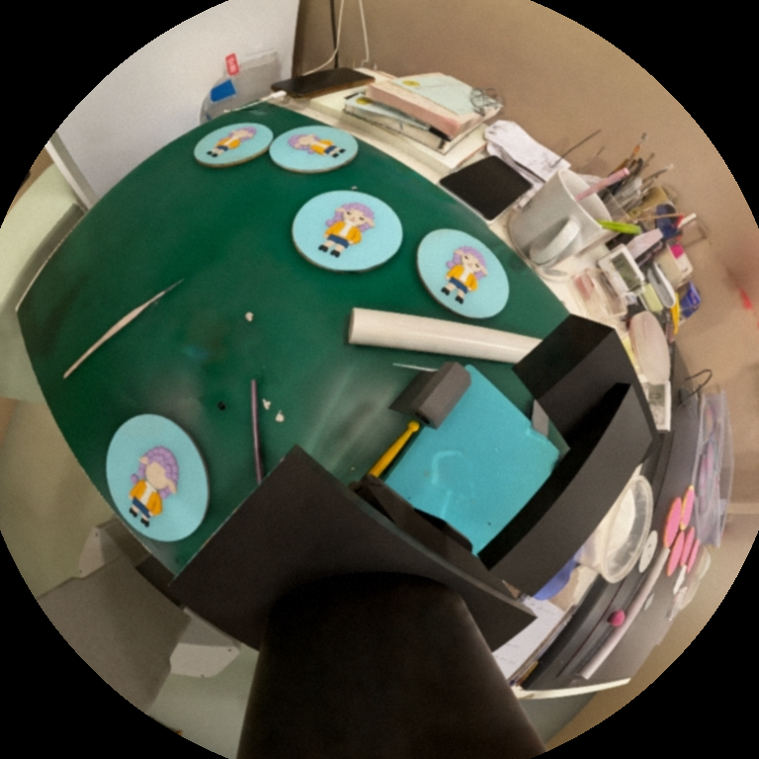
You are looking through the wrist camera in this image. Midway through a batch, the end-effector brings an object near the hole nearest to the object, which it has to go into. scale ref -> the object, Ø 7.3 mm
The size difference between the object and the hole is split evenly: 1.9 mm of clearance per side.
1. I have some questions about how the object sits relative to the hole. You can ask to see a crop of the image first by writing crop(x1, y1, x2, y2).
crop(360, 390, 460, 490)
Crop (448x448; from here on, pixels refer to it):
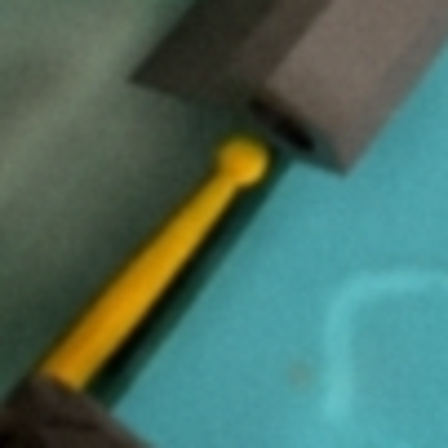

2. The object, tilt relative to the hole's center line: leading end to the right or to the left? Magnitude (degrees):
0 deg

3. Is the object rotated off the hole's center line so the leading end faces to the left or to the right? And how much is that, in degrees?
0 deg

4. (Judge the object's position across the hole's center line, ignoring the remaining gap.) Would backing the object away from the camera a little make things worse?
Yes
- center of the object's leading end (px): (256, 137)
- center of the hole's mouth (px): (282, 125)
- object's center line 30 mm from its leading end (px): (115, 307)
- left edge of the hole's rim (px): (250, 99)
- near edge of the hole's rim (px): (290, 116)
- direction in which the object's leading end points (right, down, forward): [0.64, -0.72, 0.27]
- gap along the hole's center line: 2.3 mm
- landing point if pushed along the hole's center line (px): (266, 124)
